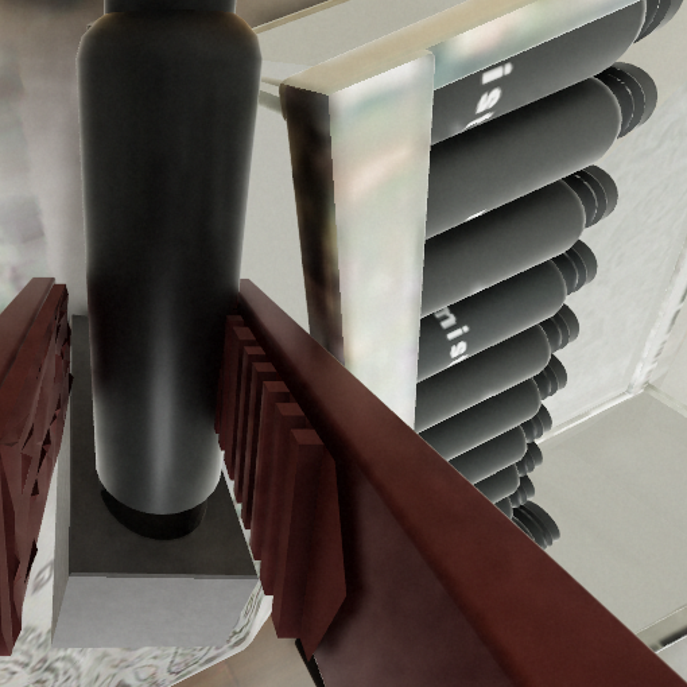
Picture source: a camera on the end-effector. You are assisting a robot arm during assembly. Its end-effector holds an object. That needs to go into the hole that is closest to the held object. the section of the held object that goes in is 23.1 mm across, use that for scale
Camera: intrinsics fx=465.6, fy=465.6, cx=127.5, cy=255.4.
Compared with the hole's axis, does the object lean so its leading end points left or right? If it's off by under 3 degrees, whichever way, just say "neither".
Right
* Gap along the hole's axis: 18 mm
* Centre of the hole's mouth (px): (153, 485)
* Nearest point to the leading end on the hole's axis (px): (173, 425)
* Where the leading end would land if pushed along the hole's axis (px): (137, 526)
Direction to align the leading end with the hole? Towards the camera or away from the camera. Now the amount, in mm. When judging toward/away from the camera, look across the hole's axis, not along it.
11 mm away
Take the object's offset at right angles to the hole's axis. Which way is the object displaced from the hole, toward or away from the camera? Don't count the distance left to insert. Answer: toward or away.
toward
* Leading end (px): (158, 463)
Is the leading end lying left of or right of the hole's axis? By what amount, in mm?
0 mm
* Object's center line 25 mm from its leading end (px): (161, 352)
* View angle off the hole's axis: 41 degrees
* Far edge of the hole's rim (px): (166, 446)
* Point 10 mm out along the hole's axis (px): (163, 453)
